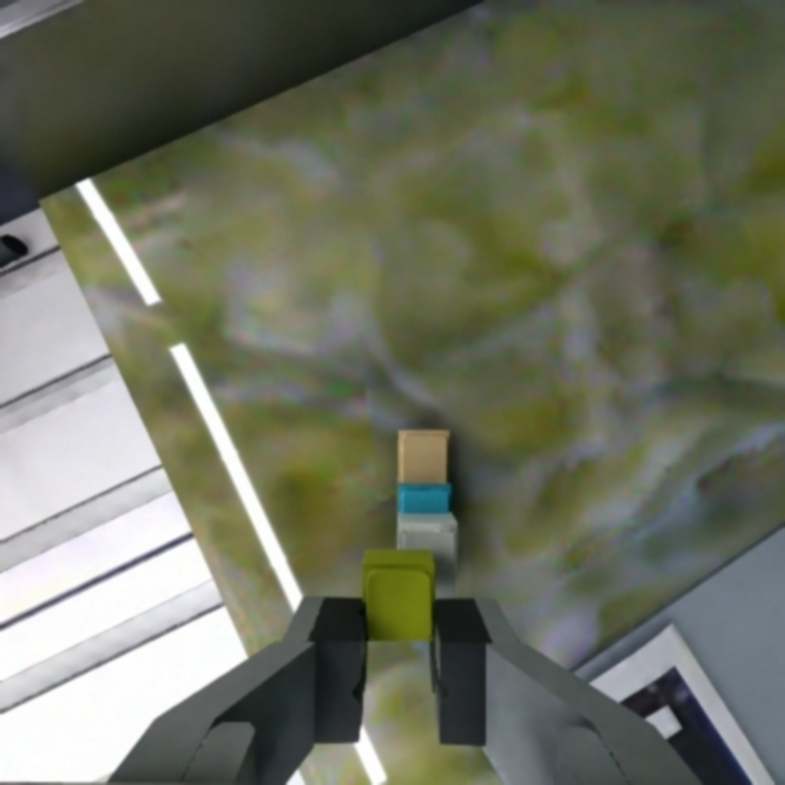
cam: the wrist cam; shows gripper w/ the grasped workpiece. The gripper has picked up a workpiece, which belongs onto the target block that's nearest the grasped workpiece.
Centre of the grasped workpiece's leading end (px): (398, 582)
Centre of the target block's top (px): (428, 572)
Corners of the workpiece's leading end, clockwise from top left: (366, 549), (429, 548), (431, 617), (365, 617)
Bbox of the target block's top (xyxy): [402, 529, 455, 614]
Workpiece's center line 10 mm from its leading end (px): (399, 603)
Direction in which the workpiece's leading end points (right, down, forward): [0.00, 0.12, 0.99]
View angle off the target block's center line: 27°
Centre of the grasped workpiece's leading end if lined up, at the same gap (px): (431, 583)
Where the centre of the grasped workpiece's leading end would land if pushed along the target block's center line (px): (397, 571)

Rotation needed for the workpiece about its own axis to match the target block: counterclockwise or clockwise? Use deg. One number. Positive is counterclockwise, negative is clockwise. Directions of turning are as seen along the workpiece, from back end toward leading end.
-1

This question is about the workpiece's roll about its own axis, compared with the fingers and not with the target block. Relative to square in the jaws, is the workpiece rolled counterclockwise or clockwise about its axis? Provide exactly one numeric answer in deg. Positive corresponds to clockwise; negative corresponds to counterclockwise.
-1

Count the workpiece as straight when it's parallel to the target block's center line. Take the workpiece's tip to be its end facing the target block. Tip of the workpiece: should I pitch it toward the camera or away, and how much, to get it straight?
Toward, 5°

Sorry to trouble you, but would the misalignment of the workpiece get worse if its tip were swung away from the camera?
Yes

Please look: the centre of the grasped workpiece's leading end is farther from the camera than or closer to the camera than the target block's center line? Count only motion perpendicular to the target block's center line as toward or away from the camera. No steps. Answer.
Closer
